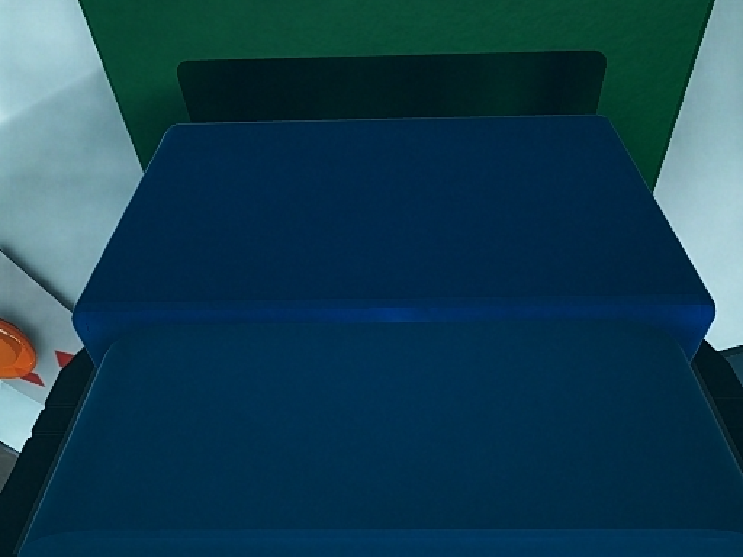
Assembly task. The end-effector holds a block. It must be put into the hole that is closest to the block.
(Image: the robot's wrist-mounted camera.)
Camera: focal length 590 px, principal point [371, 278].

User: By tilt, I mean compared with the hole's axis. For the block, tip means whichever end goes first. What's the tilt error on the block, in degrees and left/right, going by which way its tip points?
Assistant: 4° left

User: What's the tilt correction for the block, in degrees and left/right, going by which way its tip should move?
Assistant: 4° right

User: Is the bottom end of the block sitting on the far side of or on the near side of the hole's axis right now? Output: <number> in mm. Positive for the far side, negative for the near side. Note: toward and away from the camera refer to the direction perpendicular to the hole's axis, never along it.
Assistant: 1

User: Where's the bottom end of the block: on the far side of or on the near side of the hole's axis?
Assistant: far side

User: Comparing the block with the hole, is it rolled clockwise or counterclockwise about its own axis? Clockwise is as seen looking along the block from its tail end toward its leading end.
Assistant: clockwise

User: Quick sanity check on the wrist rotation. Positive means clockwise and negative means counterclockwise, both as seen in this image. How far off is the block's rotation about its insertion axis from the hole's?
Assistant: 2°

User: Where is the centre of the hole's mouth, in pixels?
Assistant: [391, 228]

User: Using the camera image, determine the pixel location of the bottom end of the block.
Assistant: [388, 276]

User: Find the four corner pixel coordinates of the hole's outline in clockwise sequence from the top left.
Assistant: [172, 61], [609, 49], [545, 346], [255, 339]

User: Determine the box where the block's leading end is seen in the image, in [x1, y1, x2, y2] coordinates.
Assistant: [166, 109, 610, 384]

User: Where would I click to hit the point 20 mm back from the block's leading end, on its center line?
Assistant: [389, 365]

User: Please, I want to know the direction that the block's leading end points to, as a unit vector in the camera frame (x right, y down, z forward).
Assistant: [0.01, -0.69, 0.73]

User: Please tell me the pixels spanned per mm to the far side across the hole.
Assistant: 4.1

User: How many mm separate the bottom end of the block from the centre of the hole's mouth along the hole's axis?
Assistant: 12 mm

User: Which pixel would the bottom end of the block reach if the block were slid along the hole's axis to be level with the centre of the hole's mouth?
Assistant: [392, 233]

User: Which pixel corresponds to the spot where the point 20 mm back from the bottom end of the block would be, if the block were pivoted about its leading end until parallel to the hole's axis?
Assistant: [380, 364]
